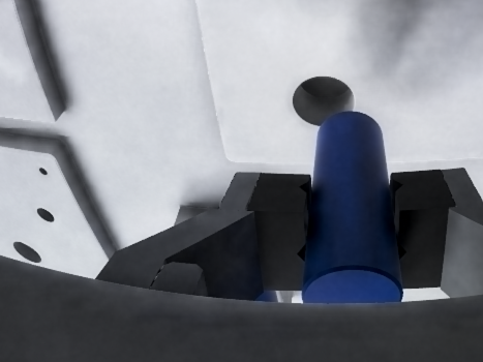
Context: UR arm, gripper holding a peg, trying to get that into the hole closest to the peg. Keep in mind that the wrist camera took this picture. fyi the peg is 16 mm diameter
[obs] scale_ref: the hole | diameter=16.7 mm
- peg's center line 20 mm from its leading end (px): (350, 189)
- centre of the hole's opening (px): (323, 102)

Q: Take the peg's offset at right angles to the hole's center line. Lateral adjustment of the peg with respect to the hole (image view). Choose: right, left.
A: Left

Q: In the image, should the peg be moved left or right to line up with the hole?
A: Left

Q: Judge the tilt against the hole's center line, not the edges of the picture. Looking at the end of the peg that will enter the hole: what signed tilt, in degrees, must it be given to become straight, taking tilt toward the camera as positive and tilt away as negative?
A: 8°
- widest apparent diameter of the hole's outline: 62 px
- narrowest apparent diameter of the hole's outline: 49 px

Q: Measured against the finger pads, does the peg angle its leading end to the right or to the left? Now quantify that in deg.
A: 0 deg
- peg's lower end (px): (349, 138)
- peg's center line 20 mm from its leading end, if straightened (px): (350, 199)
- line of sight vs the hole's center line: 36 deg
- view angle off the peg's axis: 32 deg

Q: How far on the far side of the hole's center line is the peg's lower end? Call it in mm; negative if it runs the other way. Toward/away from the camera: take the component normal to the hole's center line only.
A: -1.0
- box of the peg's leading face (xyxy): [317, 110, 382, 164]
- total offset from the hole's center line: 7.0 mm
